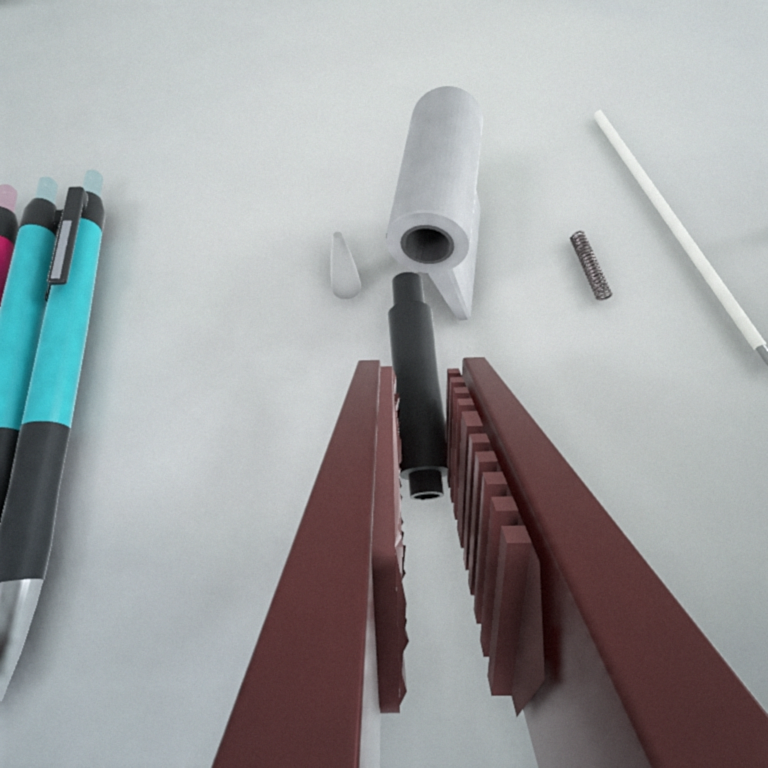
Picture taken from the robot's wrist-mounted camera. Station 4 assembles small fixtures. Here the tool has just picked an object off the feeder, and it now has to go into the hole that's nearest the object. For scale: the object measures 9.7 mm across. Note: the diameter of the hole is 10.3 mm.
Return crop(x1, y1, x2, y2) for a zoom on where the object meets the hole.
crop(280, 180, 530, 430)
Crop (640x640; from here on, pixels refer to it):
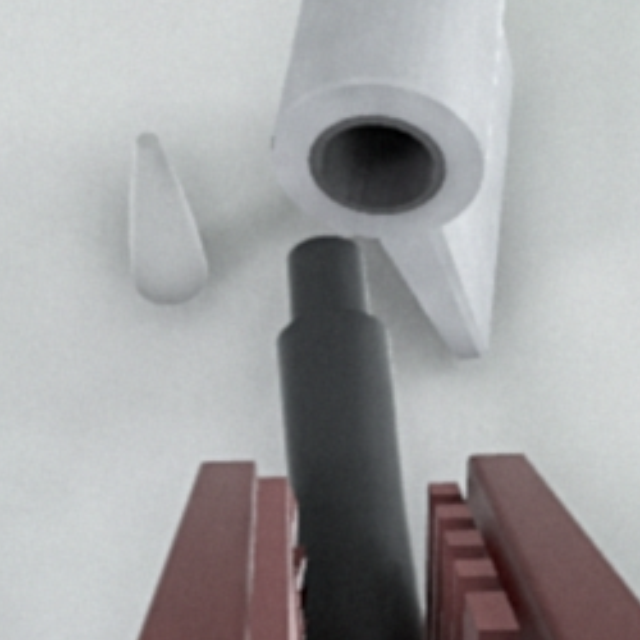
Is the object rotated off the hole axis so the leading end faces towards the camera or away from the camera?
Away
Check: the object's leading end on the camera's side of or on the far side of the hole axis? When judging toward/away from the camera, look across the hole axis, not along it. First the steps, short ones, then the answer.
Leading end at [324, 261], hole at [376, 167]
Gap along the axis ≈ 8.4 mm
Pushed straight in, it lands at [337, 188]
Its miss has a component of 26.8 px away from the camera
Scale that way ≈ 7.88 px/mm
Offset = 26.8 / 7.88 = 3.4 mm
Answer: Far side
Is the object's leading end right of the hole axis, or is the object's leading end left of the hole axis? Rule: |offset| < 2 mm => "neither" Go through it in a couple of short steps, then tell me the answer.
Leading end at [324, 261], hole at [376, 167]
Gap along the axis ≈ 8.4 mm
Pushed straight in, it lands at [337, 188]
Its miss has a component of 35.3 px left
Scale that way ≈ 11.13 px/mm
Offset = 35.3 / 11.13 = 3.2 mm
Answer: Left
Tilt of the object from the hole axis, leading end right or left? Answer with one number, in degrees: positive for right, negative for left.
-12
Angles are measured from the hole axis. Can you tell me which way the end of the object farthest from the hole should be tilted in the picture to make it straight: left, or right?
Left
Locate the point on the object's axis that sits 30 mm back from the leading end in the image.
[353, 570]
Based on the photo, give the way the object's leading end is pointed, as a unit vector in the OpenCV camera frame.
[-0.05, -0.89, 0.46]
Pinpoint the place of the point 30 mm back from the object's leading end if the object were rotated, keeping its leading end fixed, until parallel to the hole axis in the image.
[269, 573]
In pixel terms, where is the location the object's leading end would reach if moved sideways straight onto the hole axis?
[364, 242]
